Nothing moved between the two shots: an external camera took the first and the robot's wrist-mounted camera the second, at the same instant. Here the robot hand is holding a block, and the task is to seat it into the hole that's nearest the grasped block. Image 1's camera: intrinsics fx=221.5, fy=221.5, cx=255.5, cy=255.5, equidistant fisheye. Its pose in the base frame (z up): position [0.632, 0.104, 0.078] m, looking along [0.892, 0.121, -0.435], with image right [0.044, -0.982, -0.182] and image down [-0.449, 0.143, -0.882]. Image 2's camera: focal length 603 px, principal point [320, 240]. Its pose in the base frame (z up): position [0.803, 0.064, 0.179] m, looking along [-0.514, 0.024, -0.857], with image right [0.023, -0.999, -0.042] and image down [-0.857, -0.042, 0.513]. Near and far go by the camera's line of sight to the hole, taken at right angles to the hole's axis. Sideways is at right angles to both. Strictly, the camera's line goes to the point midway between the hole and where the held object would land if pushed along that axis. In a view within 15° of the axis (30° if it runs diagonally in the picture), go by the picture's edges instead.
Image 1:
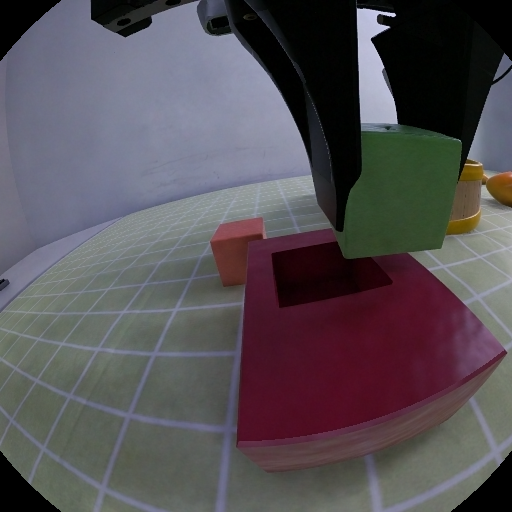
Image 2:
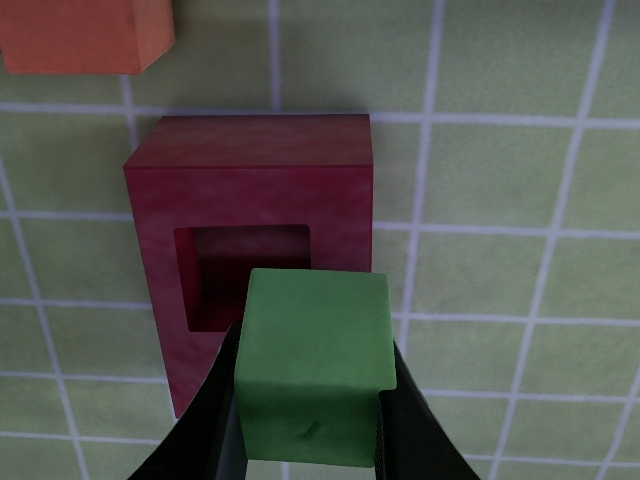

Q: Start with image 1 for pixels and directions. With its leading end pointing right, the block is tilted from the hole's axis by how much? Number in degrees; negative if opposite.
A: -4
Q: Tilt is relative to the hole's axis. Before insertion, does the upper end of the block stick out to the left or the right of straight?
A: right
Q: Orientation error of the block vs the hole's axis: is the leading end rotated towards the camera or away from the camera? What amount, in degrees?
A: away, 7°
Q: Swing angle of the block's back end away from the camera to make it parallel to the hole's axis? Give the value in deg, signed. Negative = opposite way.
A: 7
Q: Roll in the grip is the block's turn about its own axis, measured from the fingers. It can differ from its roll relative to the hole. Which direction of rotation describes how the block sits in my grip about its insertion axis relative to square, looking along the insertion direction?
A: Clockwise
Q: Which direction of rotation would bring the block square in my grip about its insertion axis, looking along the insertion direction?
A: Counterclockwise
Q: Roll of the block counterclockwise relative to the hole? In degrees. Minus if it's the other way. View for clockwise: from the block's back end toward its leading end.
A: -6
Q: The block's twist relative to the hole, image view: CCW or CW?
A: CW
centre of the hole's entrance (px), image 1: [324, 265]
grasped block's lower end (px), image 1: [378, 225]
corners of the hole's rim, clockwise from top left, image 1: [269, 252], [352, 238], [395, 283], [277, 308]
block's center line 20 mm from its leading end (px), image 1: [383, 170]
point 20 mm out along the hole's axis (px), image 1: [320, 213]
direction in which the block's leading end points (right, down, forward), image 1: [0.16, 0.81, 0.56]
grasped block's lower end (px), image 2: [314, 316]
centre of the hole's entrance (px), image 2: [245, 281]
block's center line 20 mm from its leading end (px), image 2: [312, 375]
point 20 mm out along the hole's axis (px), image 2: [234, 325]
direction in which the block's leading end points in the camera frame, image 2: [0.02, -0.63, 0.78]
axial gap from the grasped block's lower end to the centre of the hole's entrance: 13 mm
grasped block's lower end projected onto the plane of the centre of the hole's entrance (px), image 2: [317, 288]
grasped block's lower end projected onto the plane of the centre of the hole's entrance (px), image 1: [377, 259]
